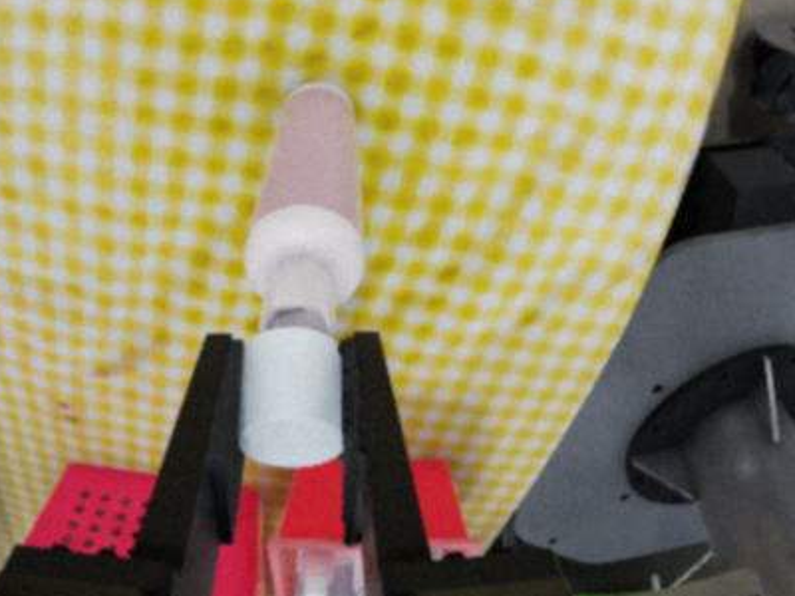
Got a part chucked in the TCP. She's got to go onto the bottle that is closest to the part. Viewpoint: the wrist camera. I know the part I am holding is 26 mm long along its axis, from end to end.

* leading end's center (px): (292, 356)
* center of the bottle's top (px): (297, 330)
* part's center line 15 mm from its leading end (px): (292, 406)
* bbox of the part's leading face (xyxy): [242, 326, 342, 383]
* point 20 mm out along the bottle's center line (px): (291, 384)
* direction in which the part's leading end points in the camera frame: [0.01, -0.65, 0.76]
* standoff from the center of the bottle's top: 10 mm
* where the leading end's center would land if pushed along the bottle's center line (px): (296, 330)
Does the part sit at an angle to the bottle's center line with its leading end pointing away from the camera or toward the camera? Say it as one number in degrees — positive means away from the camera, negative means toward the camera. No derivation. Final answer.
-10.0
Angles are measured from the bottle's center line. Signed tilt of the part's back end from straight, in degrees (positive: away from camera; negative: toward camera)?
+10.0°
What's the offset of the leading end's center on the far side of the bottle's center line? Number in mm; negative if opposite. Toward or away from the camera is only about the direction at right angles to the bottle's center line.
0
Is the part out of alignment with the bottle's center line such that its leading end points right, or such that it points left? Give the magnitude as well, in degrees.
4.7° left
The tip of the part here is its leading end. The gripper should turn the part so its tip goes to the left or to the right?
So the tip goes to the right.
